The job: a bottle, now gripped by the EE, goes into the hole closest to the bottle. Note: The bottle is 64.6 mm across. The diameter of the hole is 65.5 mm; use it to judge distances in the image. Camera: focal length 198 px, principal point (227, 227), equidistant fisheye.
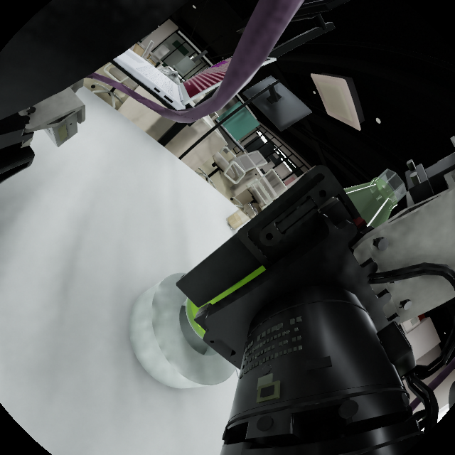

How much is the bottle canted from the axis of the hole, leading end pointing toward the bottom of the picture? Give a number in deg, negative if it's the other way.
3.3
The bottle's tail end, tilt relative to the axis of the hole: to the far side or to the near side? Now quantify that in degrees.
Near side, 2.4°
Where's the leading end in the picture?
(208, 316)
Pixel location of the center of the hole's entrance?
(203, 325)
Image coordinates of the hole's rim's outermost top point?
(191, 297)
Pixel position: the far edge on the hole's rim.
(219, 318)
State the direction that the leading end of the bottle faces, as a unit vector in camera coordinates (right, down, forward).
[-0.72, 0.60, 0.34]
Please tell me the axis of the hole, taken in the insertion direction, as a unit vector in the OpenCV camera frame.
[-0.77, 0.55, 0.33]
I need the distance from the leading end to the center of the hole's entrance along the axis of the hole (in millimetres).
11 mm
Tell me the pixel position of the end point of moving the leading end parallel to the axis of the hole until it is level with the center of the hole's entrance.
(200, 320)
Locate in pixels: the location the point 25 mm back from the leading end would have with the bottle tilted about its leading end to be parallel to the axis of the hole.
(227, 308)
